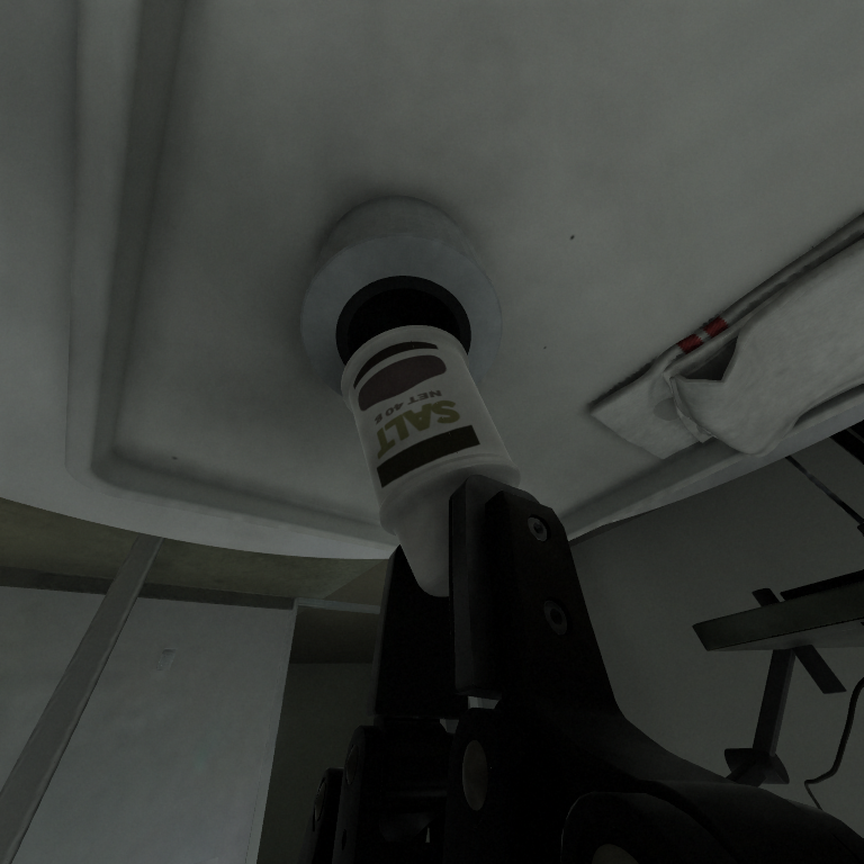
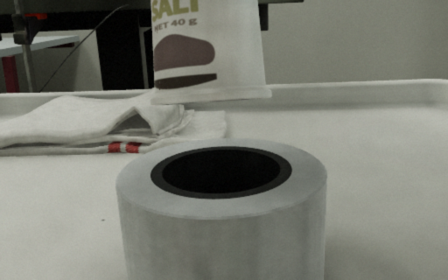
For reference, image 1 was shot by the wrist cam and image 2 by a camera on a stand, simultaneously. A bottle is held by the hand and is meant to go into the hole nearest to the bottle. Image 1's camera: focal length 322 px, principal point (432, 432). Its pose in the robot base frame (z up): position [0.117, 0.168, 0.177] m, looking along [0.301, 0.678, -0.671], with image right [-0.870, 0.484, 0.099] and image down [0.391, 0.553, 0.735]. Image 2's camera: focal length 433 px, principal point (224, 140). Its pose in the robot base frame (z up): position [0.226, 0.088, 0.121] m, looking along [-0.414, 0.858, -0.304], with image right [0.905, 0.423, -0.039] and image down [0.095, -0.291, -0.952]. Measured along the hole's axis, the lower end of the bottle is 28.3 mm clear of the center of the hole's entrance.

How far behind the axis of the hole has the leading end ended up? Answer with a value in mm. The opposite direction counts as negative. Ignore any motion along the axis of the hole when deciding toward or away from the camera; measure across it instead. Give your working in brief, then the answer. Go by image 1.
Image 1: leading end at (406, 380), hole at (405, 344)
Image 2: leading end at (211, 101), hole at (221, 168)
Let g be the gap along the axis, d the offset away from image 1's camera, and s the offset to the right in image 1
s ≈ -0.4 mm
In image 1 it looks 12.3 mm out along the axis: 0.54 g + 0.84 d = 12.3
In image 2 it looks 25.5 mm out along the axis: 0.93 g + 0.21 d + 0.3 s = 25.5
Solving: g = 28.4 mm, d = -3.6 mm
Final answer: -3.6

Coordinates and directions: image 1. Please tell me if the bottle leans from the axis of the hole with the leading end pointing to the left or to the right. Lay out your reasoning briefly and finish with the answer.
Leading end at (406, 380)
30 mm back along its center line: (431, 447)
If it were straight, that would be at (411, 443)
The difference has a component of 20.1 px to the right
At about 3.33 px/mm, that's 20.1 / 3.33 = 6.0 mm
Its tail end leans asin(6.0 / 30) = 12° that way, so its leading end points to the left
Final answer: left

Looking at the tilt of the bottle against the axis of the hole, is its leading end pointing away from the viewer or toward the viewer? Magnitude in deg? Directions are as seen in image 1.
toward, 6 degrees
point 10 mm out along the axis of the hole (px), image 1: (406, 358)
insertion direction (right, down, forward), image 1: [-0.10, -0.74, 0.67]
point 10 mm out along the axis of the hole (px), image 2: (220, 145)
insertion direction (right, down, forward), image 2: [0.04, 0.95, 0.30]
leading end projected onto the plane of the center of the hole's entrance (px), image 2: (214, 171)
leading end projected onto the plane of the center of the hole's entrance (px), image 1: (403, 337)
